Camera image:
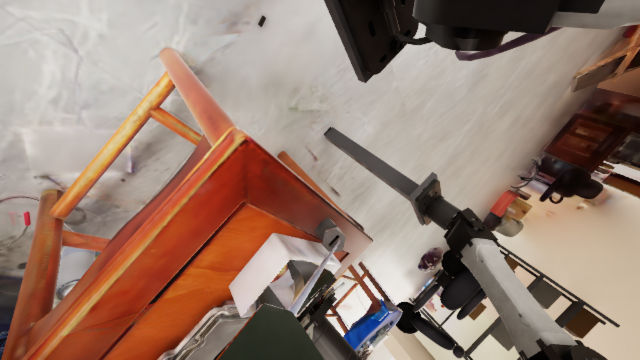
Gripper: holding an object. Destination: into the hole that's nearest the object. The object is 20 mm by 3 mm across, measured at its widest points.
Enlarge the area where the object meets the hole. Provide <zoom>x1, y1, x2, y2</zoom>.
<zoom>290, 200, 390, 300</zoom>
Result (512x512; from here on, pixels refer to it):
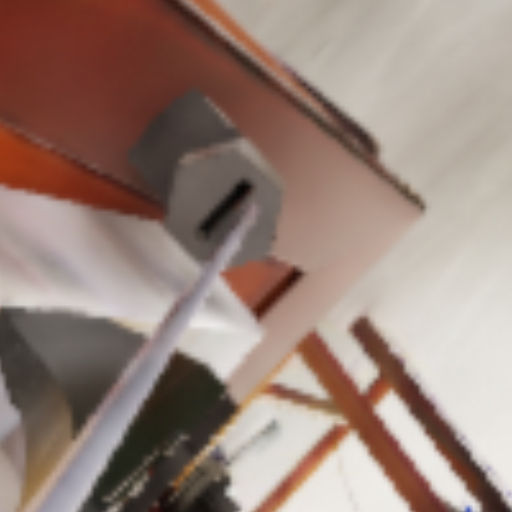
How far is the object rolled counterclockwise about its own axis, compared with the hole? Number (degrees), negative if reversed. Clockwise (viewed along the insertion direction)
+5
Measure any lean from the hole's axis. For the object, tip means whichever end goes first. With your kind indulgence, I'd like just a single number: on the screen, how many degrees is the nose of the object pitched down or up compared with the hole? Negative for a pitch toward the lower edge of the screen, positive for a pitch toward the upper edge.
-2°
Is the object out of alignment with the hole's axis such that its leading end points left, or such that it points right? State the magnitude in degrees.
3° right
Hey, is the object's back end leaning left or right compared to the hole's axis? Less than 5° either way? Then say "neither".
neither
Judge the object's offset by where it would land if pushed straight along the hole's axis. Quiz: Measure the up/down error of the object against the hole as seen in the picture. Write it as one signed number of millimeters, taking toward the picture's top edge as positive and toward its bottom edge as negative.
-5.9 mm
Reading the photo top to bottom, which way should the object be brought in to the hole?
Toward the top
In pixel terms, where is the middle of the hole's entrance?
(222, 211)
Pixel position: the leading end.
(232, 234)
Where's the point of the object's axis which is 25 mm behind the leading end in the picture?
(223, 247)
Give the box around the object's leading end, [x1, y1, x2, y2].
[208, 203, 256, 265]
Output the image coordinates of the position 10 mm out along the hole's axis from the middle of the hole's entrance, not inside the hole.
(221, 217)
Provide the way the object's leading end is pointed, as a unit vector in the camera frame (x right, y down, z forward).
[0.15, 0.14, 0.98]
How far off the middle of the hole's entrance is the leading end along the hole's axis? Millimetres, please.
Unclear from nearly end-on: roughly 0 to 20 mm. A side view would settle it.
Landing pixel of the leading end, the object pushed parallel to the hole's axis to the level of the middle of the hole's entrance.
(233, 233)
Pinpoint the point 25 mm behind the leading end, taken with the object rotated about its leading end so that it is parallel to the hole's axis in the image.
(228, 251)
